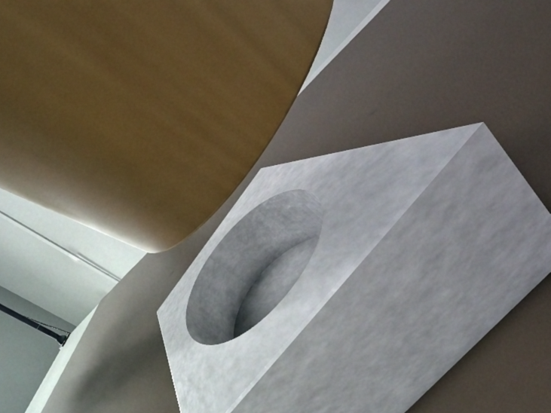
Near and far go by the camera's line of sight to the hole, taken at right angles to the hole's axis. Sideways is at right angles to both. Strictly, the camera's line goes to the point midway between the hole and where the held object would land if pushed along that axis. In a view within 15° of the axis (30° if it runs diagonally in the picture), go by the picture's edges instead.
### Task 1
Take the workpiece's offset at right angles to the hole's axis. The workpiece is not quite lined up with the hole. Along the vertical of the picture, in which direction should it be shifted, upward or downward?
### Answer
Downward
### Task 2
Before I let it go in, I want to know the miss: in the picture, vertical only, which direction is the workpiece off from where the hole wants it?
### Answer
Up
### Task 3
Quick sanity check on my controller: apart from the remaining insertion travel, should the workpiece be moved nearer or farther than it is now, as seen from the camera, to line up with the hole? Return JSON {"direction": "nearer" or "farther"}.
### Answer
{"direction": "farther"}
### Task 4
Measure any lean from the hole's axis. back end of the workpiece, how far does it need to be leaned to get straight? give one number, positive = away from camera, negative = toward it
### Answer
+12°
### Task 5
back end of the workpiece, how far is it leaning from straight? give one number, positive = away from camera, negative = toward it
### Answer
-12°
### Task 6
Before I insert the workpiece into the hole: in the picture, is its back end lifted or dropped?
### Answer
Dropped
